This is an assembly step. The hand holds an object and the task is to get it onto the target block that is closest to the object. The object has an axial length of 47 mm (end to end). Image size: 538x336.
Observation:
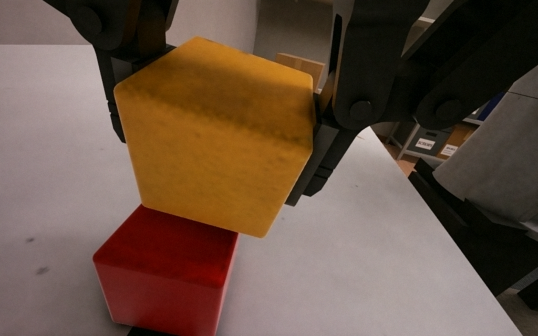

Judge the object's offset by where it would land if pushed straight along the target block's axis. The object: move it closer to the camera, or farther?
Closer
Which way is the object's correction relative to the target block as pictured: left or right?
Left
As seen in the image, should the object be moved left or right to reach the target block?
Left
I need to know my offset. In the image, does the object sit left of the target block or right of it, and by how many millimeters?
Right of it, 14 mm
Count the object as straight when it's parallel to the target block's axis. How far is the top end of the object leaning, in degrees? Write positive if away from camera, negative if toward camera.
-14°
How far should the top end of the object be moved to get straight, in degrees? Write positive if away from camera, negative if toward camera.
+14°
